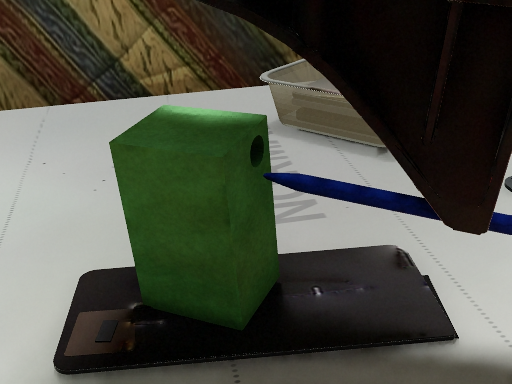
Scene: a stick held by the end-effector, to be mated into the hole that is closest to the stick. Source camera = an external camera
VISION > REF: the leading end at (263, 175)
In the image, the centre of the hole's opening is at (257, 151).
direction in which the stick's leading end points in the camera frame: [-0.95, -0.20, 0.24]
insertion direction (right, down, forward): [-0.90, -0.14, 0.40]
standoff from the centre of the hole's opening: 4.0 mm
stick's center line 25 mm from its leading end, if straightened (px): (331, 184)
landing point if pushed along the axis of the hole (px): (253, 173)
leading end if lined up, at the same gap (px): (267, 152)
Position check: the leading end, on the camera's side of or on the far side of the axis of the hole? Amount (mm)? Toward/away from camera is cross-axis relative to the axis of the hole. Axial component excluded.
0.6 mm to the camera's side
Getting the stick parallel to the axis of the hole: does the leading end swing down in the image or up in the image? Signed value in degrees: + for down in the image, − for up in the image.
+3
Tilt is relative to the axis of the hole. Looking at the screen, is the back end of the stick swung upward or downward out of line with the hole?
downward
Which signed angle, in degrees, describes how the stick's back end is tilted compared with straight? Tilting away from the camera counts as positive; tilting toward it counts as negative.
+10°
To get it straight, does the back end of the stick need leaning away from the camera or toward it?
Toward the camera
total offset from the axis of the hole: 8.1 mm
